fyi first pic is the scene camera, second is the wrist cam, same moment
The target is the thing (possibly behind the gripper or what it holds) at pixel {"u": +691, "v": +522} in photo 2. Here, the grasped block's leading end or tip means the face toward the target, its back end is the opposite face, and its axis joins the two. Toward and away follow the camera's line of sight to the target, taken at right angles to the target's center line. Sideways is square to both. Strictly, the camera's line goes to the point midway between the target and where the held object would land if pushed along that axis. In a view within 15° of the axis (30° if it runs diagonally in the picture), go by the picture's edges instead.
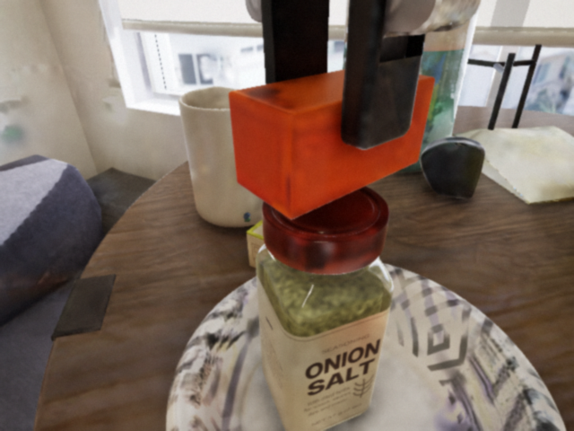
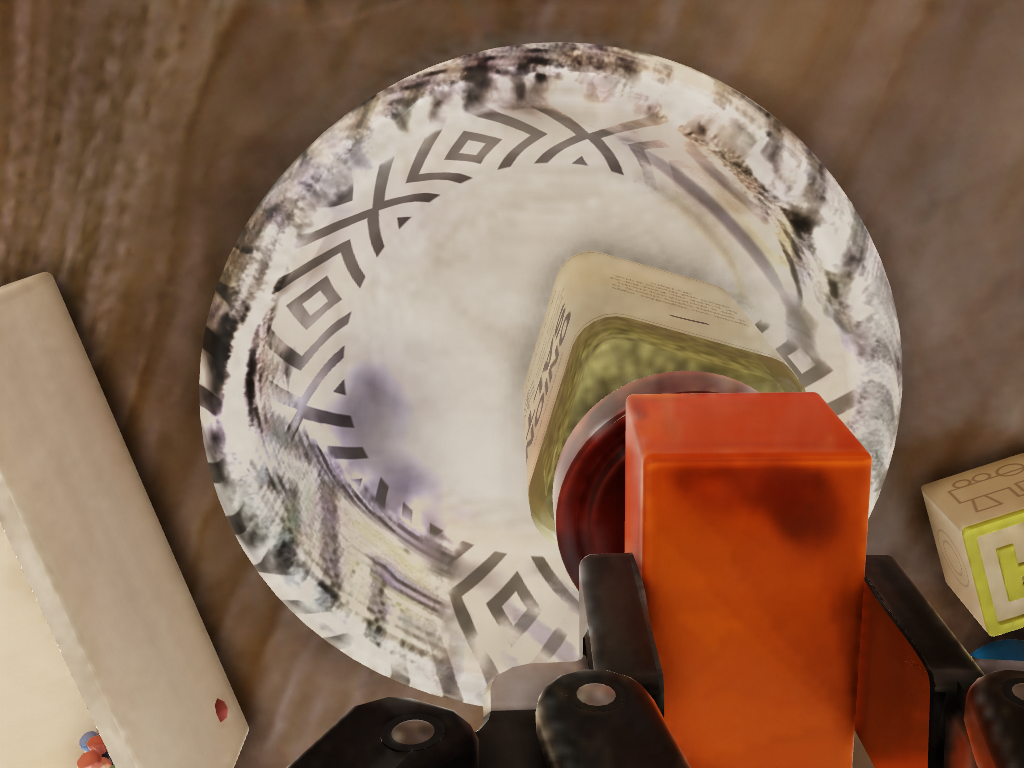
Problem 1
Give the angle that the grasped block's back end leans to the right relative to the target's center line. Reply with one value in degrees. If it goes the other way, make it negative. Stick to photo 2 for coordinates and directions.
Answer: 0

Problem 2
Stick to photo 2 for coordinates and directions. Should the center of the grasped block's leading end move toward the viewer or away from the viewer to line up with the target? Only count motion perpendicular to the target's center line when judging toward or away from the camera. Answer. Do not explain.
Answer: Toward

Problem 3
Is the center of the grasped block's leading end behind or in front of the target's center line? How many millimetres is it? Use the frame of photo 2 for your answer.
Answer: Behind, 5.9 mm

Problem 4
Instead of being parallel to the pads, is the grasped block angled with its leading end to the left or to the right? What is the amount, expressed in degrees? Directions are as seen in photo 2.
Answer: Right, 1 degree
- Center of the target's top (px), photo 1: (324, 204)
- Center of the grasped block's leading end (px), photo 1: (332, 172)
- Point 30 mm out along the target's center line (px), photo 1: (329, 117)
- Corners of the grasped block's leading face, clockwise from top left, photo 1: (235, 183), (358, 140), (418, 162), (291, 221)
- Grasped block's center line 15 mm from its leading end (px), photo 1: (334, 130)
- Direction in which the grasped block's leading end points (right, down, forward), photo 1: [0.01, 0.84, 0.55]
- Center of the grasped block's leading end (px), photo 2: (716, 577)
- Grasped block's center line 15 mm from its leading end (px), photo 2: (732, 622)
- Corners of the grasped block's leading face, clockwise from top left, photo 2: (625, 392), (819, 389), (801, 747), (622, 749)
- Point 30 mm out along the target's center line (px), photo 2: (722, 606)
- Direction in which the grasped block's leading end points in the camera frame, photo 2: [0.01, -0.27, 0.96]
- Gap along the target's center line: 9.4 mm
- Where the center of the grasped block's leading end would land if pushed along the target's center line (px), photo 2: (707, 552)
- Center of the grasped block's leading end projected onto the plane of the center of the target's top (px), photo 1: (330, 196)

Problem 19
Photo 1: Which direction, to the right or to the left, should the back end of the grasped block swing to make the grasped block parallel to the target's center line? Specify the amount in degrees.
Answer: 0 degrees

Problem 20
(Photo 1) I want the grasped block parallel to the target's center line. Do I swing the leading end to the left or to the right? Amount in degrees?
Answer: 0 degrees
